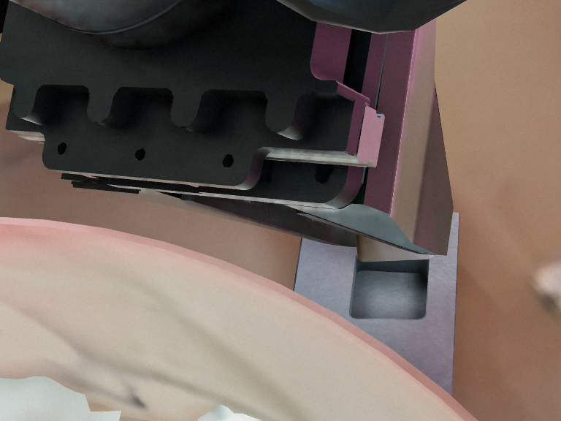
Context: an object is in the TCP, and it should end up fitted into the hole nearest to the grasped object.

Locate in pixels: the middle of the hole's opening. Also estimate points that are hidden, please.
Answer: [389, 285]
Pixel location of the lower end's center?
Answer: [398, 228]
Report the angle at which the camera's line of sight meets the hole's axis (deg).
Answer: 37 degrees
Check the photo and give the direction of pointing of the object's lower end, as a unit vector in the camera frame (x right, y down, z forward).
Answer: [0.12, 0.66, 0.74]
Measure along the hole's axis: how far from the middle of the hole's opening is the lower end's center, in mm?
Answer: 19.6 mm
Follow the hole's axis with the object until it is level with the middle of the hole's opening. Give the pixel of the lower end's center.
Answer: [395, 274]
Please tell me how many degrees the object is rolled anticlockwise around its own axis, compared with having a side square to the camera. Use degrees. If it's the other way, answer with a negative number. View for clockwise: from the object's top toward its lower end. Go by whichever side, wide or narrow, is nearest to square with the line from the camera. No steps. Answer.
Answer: -6
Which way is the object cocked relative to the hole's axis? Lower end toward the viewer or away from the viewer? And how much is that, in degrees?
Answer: toward, 1 degree
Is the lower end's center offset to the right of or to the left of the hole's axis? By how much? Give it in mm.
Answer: right, 1.5 mm
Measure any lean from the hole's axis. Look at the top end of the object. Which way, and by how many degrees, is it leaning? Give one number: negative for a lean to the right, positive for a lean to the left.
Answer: +4°
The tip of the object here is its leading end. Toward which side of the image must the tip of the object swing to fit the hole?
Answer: Left
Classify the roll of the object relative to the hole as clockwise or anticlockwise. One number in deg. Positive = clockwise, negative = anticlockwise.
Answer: 0
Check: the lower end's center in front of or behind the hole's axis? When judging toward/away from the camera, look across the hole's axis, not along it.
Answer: behind
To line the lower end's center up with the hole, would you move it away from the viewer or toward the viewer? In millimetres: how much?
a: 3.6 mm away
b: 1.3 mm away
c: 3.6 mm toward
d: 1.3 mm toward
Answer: c
